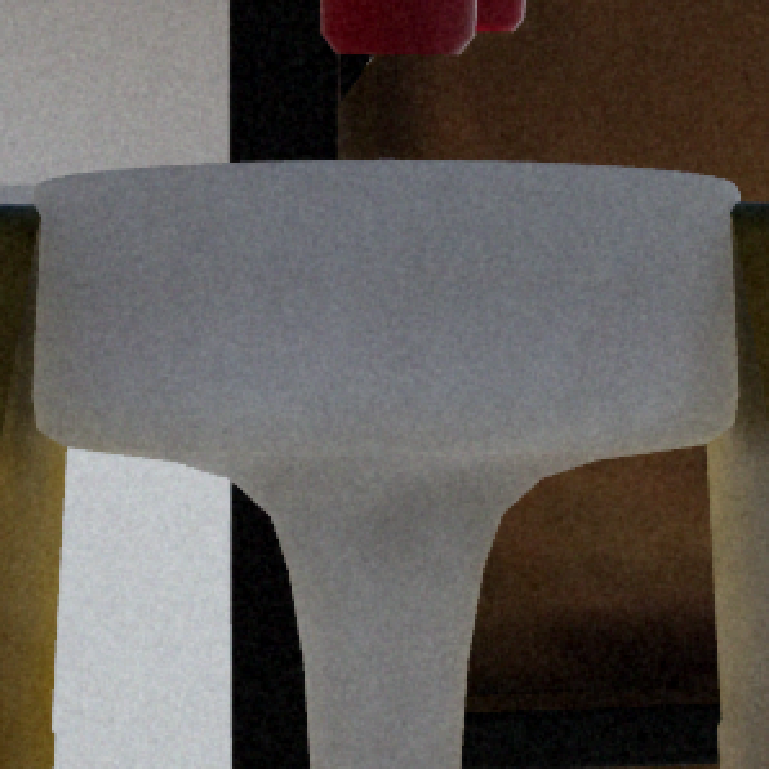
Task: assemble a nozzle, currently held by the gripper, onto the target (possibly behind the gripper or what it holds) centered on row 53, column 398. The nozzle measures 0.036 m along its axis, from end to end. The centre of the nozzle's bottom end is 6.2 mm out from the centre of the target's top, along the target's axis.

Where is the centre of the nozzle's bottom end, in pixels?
[387, 189]
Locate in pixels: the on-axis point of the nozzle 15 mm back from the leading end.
[386, 524]
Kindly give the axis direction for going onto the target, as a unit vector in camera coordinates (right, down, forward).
[0.01, -1.00, 0.02]
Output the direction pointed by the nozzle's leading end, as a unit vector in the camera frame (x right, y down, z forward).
[0.00, -0.99, 0.17]
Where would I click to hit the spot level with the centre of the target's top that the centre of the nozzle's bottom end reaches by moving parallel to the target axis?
[389, 54]
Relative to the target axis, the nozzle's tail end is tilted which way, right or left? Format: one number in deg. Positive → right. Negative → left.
1
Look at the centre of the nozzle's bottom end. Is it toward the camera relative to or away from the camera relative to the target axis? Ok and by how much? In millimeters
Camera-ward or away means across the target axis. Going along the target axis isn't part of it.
Hard to tell from this view: probably between 6 mm toward and 13 mm away. A closer look or another angle would help.
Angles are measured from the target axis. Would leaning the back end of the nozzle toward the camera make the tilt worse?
Yes
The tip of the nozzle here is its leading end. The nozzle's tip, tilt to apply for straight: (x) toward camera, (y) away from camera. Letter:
x
